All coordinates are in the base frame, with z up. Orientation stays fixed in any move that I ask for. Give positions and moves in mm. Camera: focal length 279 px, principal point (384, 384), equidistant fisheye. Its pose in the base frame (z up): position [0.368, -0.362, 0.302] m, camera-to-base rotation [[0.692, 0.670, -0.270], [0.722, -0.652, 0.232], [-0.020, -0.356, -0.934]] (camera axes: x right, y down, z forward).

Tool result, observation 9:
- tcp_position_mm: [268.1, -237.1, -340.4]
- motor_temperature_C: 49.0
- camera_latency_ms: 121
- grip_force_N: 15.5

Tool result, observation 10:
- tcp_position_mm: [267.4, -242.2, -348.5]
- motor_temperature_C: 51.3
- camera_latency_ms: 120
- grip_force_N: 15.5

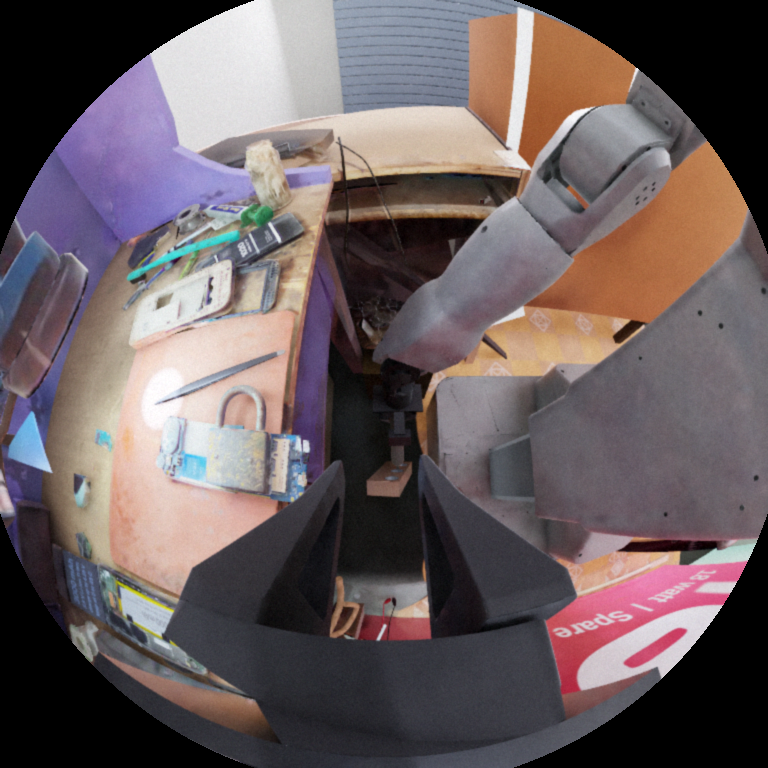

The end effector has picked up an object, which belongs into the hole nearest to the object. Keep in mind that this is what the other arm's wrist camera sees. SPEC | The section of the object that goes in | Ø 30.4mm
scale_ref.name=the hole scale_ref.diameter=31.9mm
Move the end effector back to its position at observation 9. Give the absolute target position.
[268.1, -237.1, -340.4]
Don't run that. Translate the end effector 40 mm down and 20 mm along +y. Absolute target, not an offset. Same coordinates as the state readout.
[267.4, -222.2, -388.5]
